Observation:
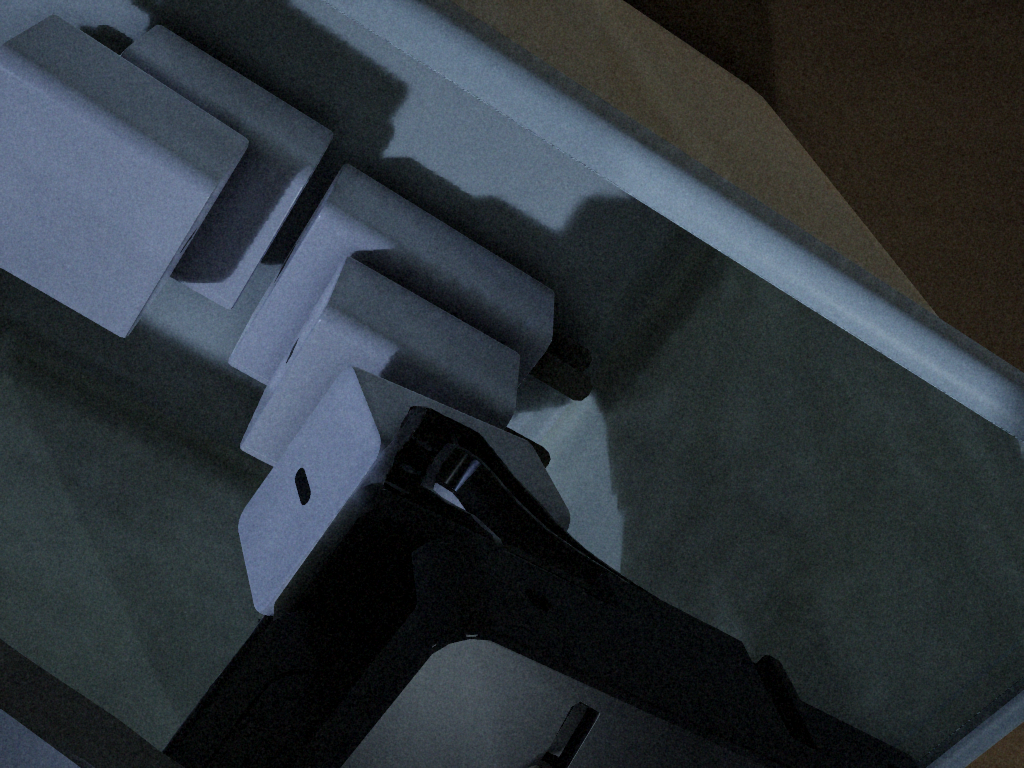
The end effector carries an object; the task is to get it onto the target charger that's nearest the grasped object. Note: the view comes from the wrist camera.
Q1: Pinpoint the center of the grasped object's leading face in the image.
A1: [385, 476]

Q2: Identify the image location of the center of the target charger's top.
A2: [373, 435]

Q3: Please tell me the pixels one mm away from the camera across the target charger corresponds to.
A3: 4.1

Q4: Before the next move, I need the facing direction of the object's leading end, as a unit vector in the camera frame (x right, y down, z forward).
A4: [-0.32, -0.56, 0.76]

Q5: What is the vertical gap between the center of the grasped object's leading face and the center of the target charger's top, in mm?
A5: 14.1 mm

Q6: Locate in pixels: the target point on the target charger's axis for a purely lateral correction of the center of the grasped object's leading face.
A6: [361, 477]

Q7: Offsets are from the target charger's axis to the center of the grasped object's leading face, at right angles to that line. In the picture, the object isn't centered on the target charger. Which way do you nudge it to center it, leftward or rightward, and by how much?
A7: Leftward, 4.2 mm

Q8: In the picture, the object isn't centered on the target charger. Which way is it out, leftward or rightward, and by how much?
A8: Rightward, 4.2 mm

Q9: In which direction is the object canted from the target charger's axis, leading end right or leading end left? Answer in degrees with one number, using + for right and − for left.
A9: -22

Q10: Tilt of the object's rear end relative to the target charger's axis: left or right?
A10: Right

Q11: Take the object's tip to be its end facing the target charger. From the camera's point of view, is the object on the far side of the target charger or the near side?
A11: The near side

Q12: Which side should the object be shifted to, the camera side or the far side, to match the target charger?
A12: The far side, 1.6 mm.

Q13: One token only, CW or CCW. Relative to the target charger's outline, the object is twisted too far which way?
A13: CW
